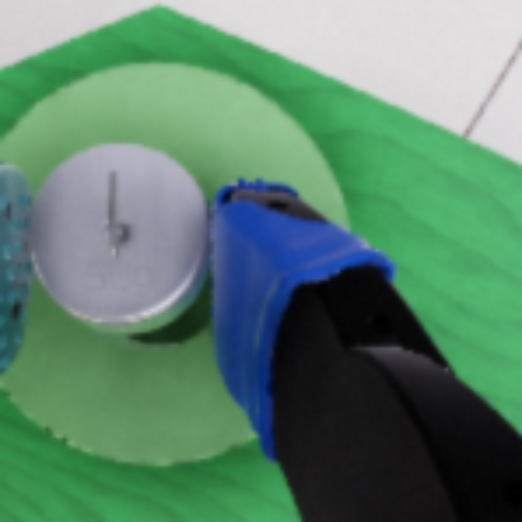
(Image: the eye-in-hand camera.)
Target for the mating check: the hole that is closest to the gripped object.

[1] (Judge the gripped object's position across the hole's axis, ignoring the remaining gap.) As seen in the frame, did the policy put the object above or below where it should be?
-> Above
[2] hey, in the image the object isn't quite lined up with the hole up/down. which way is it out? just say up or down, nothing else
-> up
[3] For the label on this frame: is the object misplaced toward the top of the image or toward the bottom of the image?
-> Top
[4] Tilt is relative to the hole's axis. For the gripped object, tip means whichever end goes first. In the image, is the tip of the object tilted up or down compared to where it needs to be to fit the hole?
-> down
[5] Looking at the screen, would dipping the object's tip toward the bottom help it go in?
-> No
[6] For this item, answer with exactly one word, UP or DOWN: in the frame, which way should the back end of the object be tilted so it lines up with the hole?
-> DOWN
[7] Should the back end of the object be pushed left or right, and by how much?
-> Left, 8.6°
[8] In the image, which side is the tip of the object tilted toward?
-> Left
